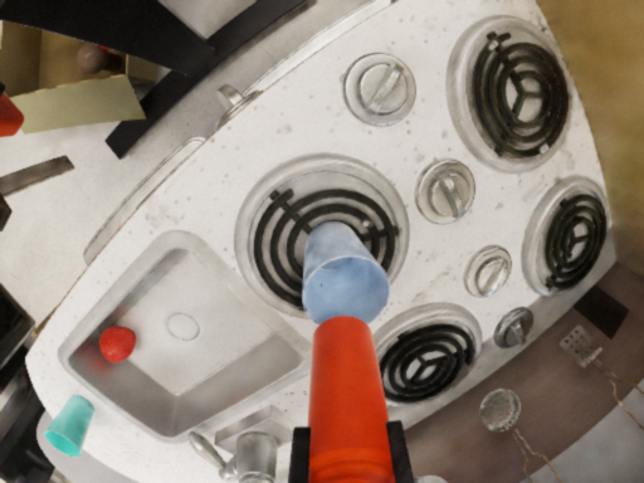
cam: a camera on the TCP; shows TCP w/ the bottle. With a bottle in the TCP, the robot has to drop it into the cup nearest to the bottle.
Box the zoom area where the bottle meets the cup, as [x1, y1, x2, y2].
[70, 93, 460, 483]
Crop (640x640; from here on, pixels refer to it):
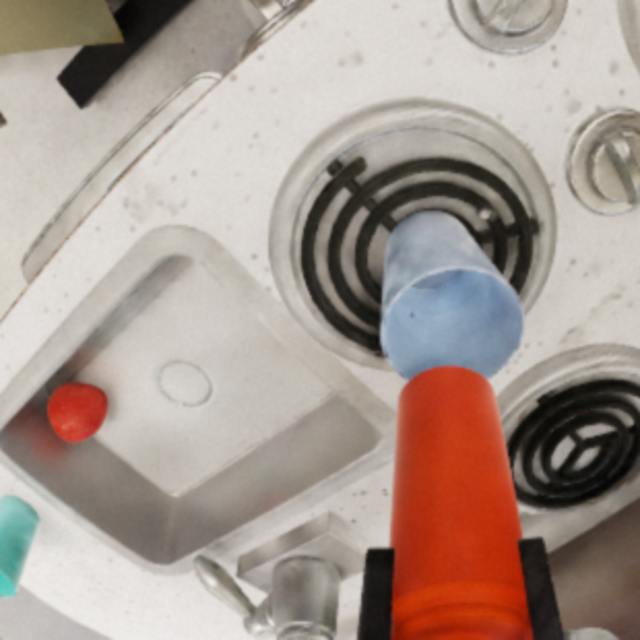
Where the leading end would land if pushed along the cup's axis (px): (443, 389)
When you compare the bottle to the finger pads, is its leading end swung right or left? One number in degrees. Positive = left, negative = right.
1
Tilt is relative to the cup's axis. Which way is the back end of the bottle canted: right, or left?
It's canted left.
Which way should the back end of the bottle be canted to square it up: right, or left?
It should be canted right.
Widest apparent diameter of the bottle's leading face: 98 px
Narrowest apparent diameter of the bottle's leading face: 75 px
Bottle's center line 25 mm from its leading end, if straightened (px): (460, 454)
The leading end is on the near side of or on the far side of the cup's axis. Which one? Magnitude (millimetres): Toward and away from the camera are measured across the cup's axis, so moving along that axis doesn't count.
Far side, 21 mm
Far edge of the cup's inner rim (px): (469, 385)
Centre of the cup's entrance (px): (454, 333)
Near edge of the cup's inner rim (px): (436, 272)
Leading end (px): (447, 403)
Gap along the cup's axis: 8 mm
